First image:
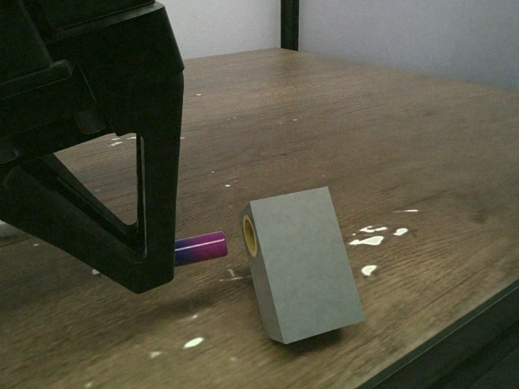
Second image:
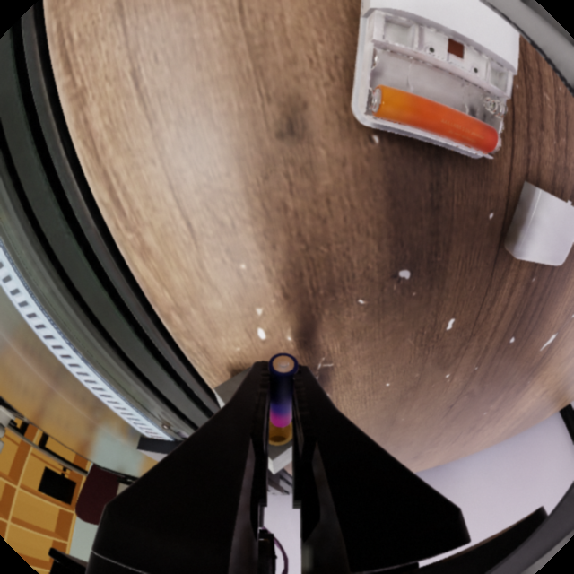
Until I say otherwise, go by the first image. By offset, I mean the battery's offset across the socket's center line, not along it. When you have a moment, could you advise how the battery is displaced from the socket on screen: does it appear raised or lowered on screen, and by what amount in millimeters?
Lowered, 0.8 mm

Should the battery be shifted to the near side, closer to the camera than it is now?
Yes

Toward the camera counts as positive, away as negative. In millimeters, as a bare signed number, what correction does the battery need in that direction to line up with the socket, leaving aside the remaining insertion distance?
2.6
